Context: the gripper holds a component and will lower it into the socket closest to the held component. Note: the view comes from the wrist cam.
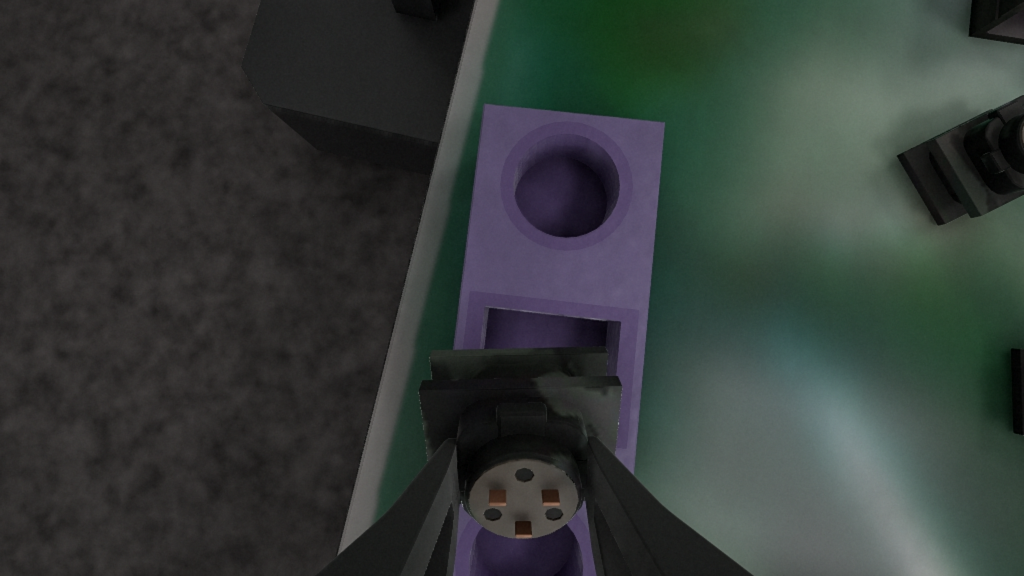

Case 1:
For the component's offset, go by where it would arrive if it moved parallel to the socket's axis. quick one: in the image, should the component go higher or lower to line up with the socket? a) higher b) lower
a
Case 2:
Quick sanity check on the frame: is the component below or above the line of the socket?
Below
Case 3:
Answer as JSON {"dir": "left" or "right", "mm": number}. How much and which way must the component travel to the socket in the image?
{"dir": "right", "mm": 11}
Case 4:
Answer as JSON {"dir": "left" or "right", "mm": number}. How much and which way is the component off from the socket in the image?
{"dir": "left", "mm": 11}
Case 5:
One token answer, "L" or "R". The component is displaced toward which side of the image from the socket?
L
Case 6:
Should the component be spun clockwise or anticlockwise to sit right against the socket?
clockwise
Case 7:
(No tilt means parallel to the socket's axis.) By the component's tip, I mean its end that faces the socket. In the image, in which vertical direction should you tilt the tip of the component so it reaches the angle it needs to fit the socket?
Down
